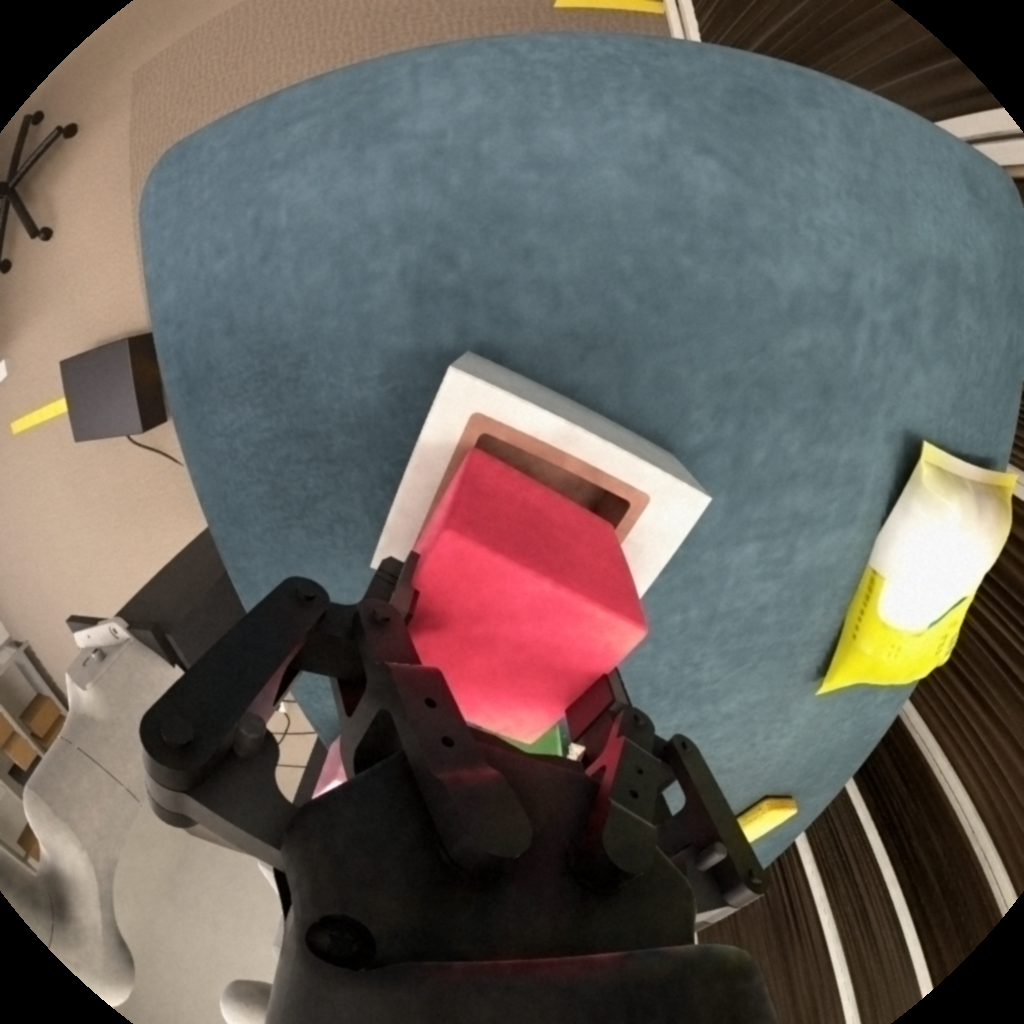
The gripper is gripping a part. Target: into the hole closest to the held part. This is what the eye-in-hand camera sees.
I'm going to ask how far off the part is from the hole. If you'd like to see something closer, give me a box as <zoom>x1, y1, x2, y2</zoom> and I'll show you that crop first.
<zoom>360, 350, 780, 770</zoom>
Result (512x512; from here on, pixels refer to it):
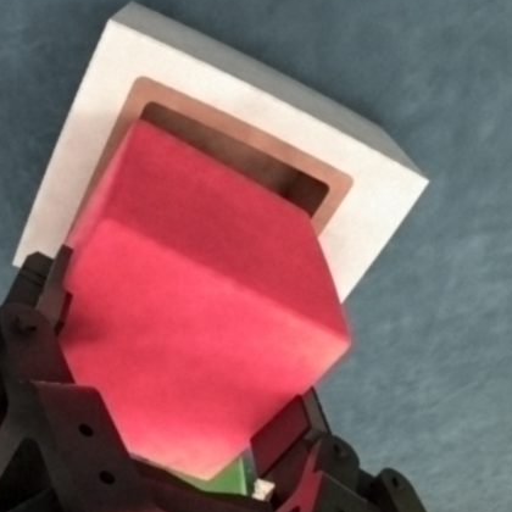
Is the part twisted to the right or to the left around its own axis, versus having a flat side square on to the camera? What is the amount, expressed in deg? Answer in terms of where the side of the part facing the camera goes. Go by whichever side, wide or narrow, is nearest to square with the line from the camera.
26° right
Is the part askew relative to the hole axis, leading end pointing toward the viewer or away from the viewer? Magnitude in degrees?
1° toward
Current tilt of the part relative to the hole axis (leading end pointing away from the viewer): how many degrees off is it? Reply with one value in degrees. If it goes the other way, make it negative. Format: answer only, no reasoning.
-1
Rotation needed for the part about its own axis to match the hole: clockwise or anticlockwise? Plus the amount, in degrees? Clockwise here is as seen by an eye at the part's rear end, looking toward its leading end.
5° anticlockwise
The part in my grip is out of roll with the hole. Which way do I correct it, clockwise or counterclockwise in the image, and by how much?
Counterclockwise, by 5°.
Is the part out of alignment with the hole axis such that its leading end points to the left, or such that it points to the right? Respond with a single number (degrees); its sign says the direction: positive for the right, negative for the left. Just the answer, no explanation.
0
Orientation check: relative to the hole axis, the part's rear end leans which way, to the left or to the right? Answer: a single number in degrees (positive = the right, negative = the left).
0
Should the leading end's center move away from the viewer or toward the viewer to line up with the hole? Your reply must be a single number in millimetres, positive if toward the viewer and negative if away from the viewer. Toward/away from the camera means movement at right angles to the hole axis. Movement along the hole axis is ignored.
5.0
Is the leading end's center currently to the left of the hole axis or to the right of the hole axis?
left
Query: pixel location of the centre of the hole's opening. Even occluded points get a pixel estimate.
[198, 225]
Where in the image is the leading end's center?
[176, 240]
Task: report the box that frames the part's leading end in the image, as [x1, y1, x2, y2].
[54, 115, 309, 338]
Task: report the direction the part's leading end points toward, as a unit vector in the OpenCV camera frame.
[0.03, -0.45, 0.89]
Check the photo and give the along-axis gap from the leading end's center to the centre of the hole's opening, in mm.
2.3
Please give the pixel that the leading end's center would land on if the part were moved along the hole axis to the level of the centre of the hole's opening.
[177, 237]
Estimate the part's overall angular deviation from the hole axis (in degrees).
1
